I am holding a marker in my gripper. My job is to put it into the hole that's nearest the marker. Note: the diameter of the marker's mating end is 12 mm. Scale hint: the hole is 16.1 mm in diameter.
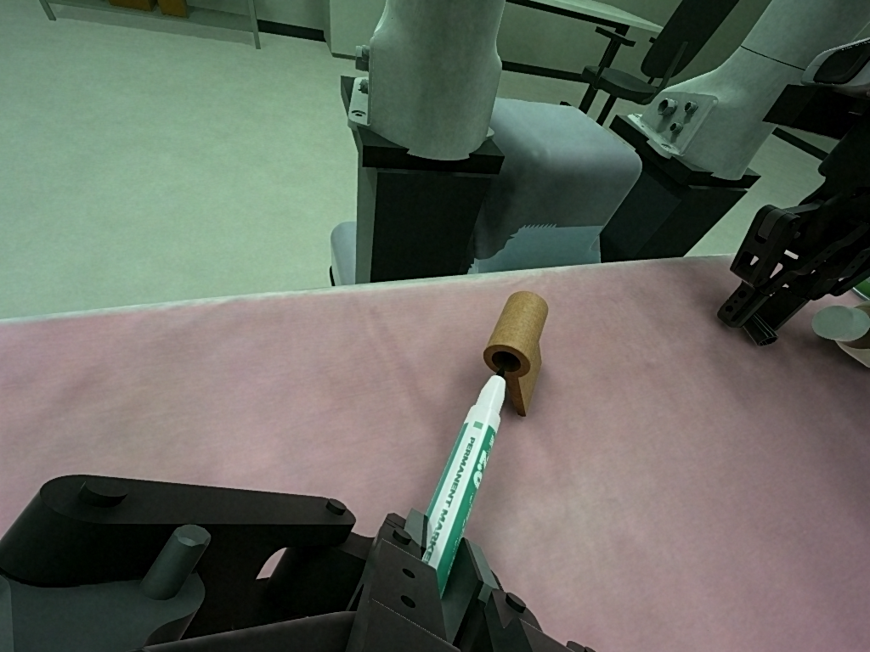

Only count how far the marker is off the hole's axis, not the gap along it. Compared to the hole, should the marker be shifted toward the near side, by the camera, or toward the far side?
Toward the near side, 3 mm.
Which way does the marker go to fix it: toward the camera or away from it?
Toward the camera, 3 mm.
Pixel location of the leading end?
(502, 367)
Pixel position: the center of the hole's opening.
(505, 361)
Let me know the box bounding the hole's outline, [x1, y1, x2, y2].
[491, 351, 520, 371]
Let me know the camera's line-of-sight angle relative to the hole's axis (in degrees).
51
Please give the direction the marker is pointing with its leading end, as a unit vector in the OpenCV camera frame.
[0.41, -0.65, 0.65]
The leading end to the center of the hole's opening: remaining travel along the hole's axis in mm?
2 mm
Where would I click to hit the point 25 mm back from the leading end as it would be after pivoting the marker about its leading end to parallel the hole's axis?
(488, 404)
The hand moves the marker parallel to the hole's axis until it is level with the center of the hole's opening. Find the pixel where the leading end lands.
(504, 364)
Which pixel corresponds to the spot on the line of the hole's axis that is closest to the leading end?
(504, 365)
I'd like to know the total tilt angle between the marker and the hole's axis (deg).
1
